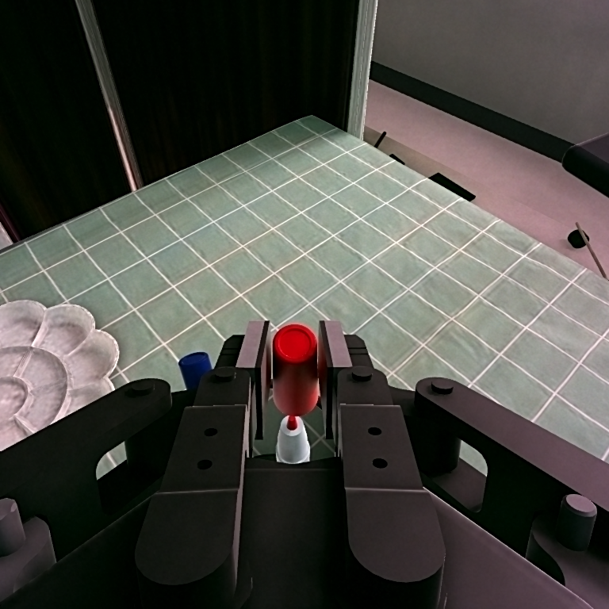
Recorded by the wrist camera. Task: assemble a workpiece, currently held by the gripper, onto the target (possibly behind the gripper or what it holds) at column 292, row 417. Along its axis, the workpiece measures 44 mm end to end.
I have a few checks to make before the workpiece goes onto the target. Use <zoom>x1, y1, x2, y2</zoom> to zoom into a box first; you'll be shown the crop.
<zoom>240, 340, 370, 470</zoom>
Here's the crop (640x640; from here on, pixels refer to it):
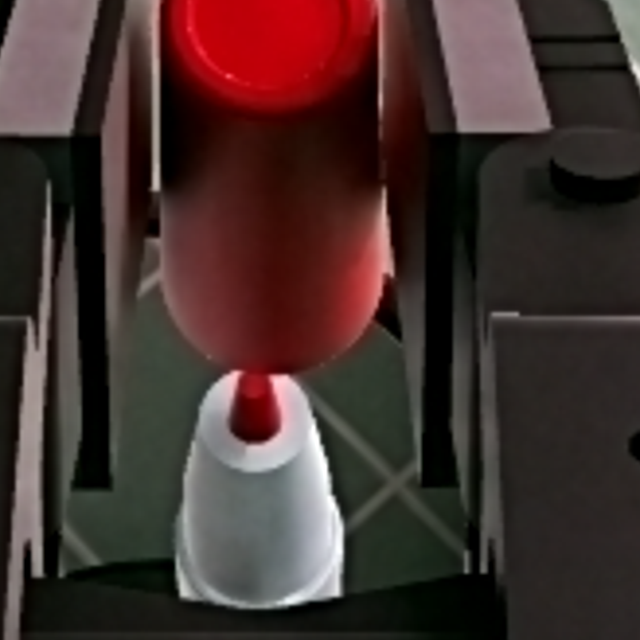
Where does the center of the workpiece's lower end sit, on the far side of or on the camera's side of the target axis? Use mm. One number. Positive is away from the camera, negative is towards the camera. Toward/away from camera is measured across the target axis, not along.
-4.1
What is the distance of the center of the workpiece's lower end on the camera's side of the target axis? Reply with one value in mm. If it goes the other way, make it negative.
4.1
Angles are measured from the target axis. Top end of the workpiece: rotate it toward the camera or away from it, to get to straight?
Away
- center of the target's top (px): [254, 382]
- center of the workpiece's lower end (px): [272, 267]
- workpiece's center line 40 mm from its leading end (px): [268, 43]
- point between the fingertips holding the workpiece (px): [267, 77]
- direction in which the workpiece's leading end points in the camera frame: [-0.01, 0.51, 0.86]
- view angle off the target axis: 27°
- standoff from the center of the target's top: 26.9 mm
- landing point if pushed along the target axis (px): [274, 425]
